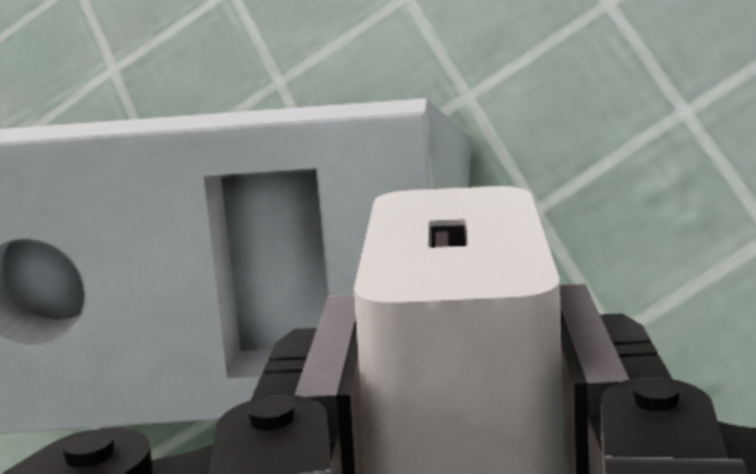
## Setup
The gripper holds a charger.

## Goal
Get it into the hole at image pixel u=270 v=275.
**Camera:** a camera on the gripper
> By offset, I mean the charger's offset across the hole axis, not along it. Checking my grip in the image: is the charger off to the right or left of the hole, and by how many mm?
Right, 38.6 mm
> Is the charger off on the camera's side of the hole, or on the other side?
the camera's side
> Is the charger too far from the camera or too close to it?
Too close to the camera, by 23.5 mm.
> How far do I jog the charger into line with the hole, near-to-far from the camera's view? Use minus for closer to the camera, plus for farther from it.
+23.5 mm
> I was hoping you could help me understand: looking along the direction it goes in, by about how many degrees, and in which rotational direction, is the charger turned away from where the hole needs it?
2° clockwise
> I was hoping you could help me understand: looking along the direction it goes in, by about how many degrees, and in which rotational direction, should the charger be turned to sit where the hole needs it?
2° counterclockwise
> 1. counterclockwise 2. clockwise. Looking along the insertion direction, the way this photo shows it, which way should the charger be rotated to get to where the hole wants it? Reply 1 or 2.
1
